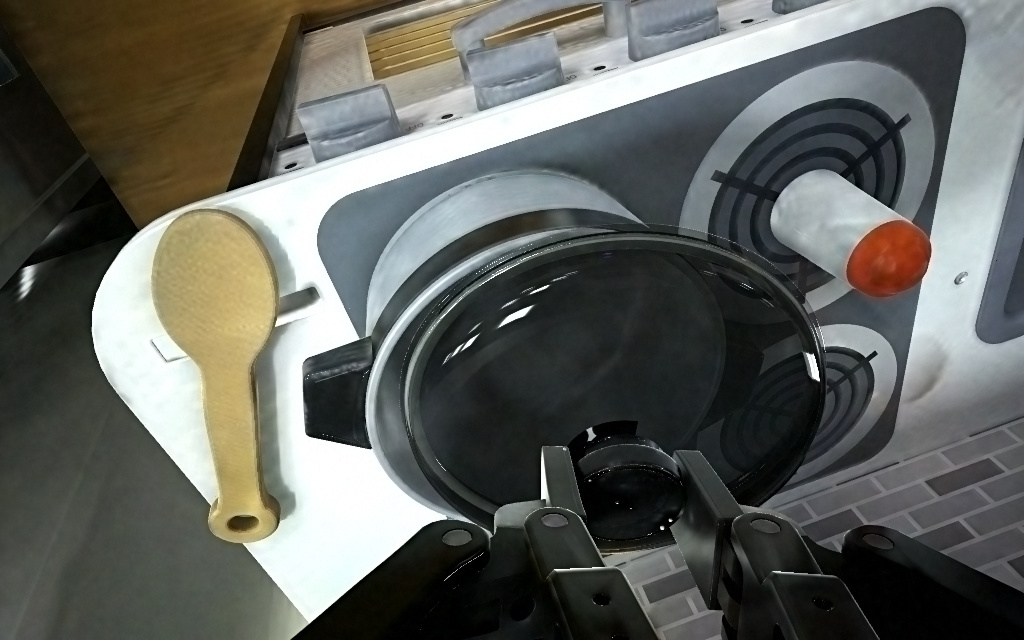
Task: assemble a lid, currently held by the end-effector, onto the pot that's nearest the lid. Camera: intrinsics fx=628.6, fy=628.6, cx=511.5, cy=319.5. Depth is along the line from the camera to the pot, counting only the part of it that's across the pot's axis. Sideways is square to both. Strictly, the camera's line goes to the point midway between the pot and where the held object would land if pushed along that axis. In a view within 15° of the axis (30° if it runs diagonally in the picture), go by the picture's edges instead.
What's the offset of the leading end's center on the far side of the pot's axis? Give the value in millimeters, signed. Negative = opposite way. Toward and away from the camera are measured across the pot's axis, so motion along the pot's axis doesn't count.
-13.6

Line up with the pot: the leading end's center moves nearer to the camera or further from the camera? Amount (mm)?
Further, 13.6 mm

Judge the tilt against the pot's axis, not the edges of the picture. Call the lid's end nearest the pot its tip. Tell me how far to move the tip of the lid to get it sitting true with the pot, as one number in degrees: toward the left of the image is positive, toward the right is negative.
13.3°

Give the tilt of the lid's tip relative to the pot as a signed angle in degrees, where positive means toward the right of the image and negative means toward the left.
+13.3°

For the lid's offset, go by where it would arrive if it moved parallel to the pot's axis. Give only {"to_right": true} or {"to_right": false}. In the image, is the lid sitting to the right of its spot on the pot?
{"to_right": true}

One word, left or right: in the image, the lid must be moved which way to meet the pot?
left

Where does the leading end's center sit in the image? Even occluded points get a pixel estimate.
(608, 404)

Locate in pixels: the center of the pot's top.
(555, 401)

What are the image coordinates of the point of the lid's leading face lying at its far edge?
(659, 518)

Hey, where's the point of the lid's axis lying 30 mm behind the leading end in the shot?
(623, 488)

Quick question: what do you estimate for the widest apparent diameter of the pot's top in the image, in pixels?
377 px

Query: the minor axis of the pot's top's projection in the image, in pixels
276 px

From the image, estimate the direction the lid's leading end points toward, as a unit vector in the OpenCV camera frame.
[-0.01, -0.60, 0.80]

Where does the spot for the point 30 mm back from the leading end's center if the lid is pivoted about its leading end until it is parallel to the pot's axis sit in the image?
(650, 481)

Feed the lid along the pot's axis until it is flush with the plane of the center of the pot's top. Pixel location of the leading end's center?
(580, 354)
